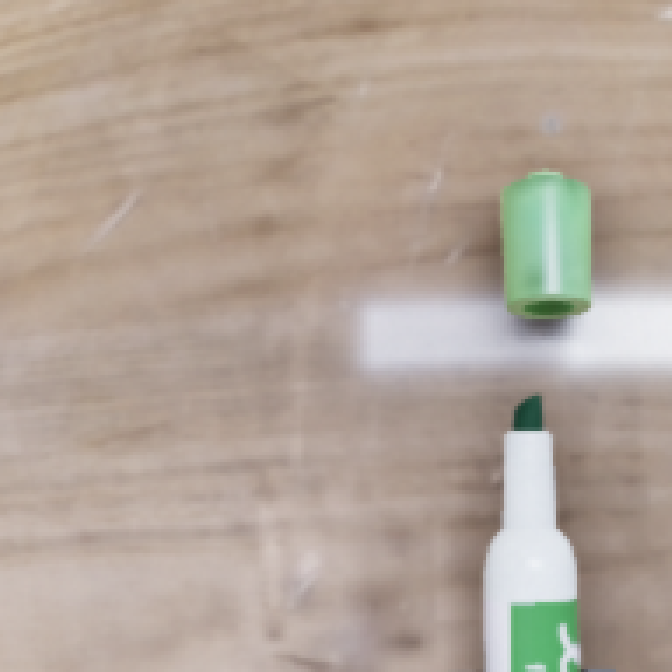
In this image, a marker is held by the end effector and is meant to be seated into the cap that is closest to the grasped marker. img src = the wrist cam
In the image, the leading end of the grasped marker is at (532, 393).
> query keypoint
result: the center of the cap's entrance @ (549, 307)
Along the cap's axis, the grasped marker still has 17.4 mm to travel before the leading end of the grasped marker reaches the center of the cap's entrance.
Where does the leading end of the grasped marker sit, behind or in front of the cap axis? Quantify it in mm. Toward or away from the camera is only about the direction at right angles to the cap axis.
Unclear from this view: somewhere between 15.0 mm in front and 5.0 mm in front. A closer look or another angle would help.

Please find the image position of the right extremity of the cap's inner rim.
(575, 307)

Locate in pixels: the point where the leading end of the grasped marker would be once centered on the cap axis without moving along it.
(551, 400)

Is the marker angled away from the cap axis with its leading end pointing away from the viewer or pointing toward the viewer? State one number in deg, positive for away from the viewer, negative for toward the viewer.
-3

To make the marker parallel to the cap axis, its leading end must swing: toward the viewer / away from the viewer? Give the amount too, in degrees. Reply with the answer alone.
Away, 3 degrees

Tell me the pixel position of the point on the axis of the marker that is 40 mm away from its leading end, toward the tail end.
(536, 625)

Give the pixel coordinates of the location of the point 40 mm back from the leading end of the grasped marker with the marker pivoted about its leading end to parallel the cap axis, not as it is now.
(537, 627)
